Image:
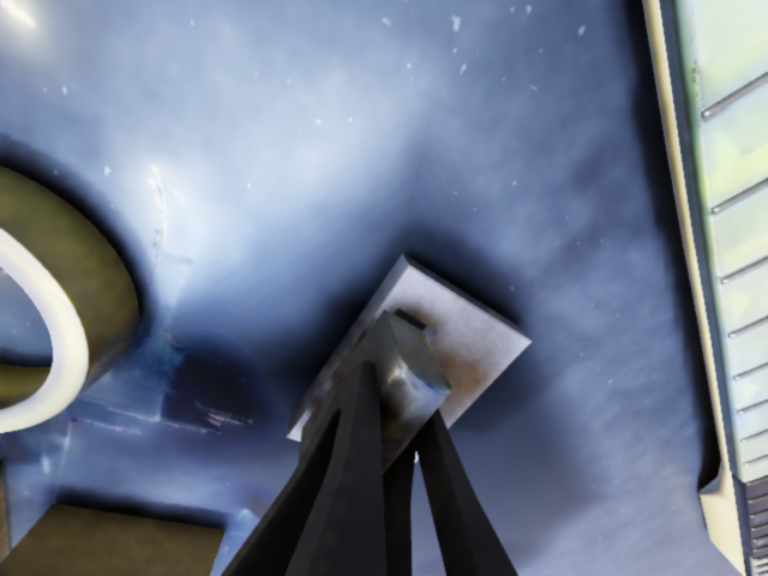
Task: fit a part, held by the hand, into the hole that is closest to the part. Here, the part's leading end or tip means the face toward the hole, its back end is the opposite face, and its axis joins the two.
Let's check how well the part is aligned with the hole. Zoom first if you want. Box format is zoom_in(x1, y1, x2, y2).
zoom_in(270, 240, 520, 490)
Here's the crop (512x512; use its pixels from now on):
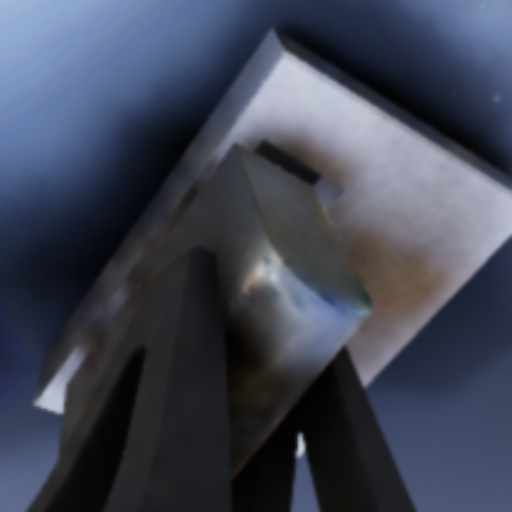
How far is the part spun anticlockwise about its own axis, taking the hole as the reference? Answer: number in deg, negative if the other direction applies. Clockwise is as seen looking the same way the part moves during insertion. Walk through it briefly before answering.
Across its leading end, its midline runs from x=142, y=272 to x=229, y=305
Matched to the hole, that would run from x=142, y=271 to x=229, y=306
So it's rolled about 0°
So: 0
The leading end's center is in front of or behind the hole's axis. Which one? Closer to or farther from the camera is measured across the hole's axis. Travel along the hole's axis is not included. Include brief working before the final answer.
Leading end at x=187, y=289, hole at x=214, y=285
Gap along the axis ≈ 3.2 mm
Pushed straight in, it lands at x=187, y=278
Its miss has a component of 9.5 px toward the viewer
Scale that way ≈ 3.93 px/mm
Offset = 9.5 / 3.93 = 2.4 mm
So: In front
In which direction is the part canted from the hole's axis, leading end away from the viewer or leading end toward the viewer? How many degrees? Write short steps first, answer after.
If it were straight, the part would be seen about 42° from end-on
It's seen about 42° from end-on
Its back end leans 42 - 42 = 0°
So: 0°
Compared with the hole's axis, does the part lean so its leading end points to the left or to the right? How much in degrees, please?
4° left
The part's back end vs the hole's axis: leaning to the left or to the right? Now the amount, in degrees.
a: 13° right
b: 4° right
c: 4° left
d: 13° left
b
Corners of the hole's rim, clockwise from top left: x=263, y=138, x=352, y=188, x=175, y=403, x=90, y=372
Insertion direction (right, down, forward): [-0.10, -0.40, 0.91]
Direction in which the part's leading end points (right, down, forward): [-0.17, -0.41, 0.90]
